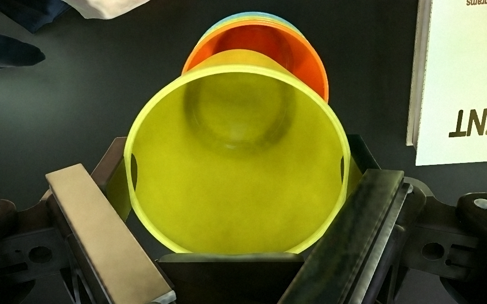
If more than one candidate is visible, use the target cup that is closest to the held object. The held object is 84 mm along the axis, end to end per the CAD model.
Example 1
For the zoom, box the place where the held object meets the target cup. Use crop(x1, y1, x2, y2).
crop(160, 0, 450, 290)
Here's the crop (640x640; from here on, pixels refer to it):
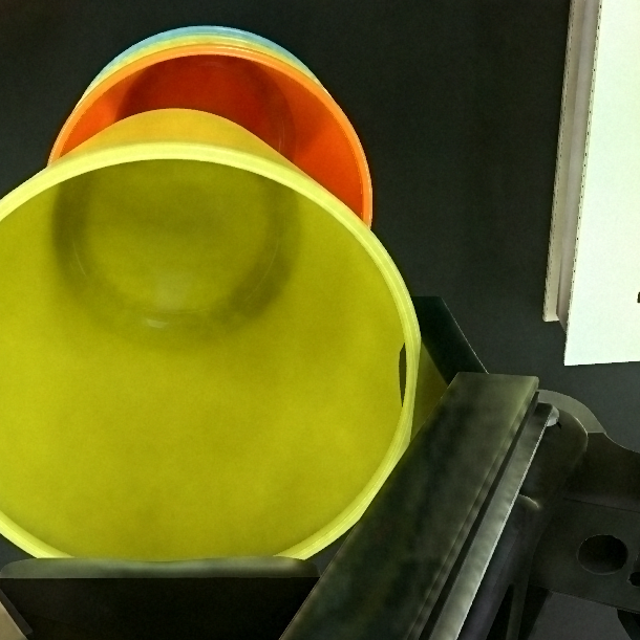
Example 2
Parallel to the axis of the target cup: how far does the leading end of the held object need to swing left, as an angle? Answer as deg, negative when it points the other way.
0
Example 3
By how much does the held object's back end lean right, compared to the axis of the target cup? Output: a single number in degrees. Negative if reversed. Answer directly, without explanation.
0
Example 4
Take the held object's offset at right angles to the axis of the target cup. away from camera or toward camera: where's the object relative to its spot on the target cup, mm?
away from camera, 2.4 mm
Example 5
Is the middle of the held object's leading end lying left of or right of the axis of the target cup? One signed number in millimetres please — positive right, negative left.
-7.2
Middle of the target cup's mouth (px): (206, 216)
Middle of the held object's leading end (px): (176, 226)
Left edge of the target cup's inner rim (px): (49, 214)
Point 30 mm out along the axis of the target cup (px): (208, 257)
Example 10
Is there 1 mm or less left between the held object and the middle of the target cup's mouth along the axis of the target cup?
Yes
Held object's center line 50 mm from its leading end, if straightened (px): (171, 306)
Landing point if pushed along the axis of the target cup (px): (176, 225)
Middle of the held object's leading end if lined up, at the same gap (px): (206, 217)
